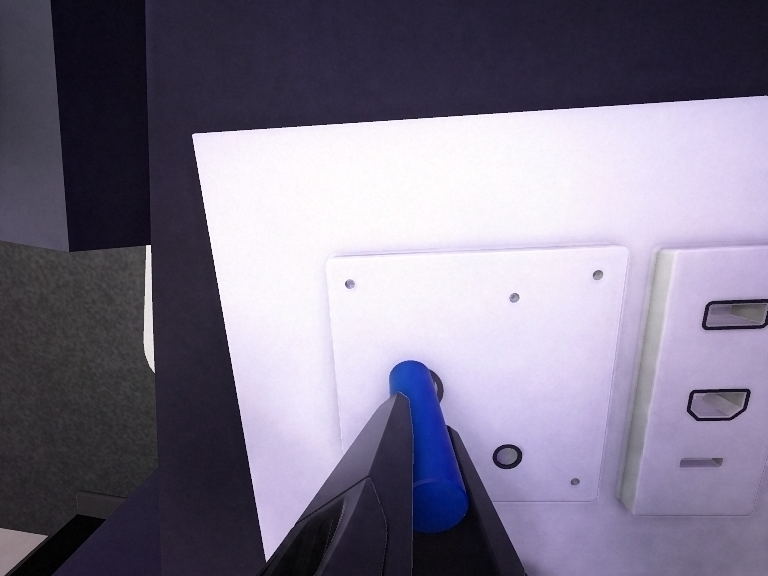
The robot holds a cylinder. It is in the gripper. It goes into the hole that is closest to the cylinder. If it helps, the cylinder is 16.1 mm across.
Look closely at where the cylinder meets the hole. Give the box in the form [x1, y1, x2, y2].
[330, 290, 560, 520]
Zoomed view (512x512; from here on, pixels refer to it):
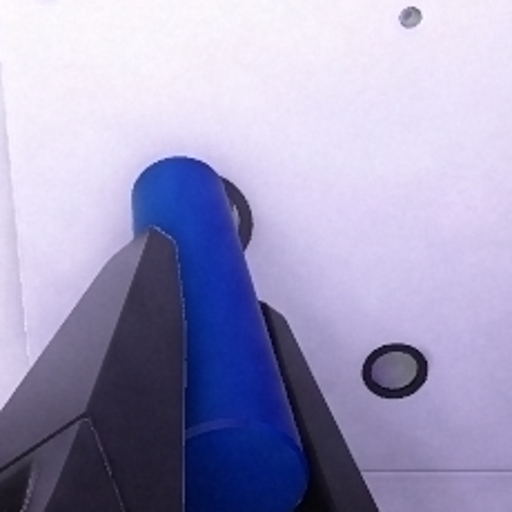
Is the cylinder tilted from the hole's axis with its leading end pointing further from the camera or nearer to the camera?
Nearer
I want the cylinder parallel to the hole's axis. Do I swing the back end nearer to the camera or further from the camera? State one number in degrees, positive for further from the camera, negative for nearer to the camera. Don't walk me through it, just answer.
-5
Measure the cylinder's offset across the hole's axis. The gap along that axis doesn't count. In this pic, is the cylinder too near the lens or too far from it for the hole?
Too near
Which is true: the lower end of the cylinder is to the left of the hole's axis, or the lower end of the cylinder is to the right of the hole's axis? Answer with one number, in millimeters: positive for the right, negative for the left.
-2
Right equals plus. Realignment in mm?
2 mm
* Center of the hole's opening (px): (192, 225)
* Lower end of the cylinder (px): (177, 196)
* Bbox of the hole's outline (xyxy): [145, 182, 239, 266]
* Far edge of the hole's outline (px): (196, 266)
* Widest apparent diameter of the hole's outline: 94 px
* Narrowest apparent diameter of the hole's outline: 84 px
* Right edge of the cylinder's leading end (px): (224, 190)
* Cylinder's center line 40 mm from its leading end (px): (214, 403)
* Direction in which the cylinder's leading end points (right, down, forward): [-0.02, -0.29, 0.96]
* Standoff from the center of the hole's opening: 5 mm
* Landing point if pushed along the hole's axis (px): (176, 181)
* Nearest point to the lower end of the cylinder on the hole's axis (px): (194, 241)
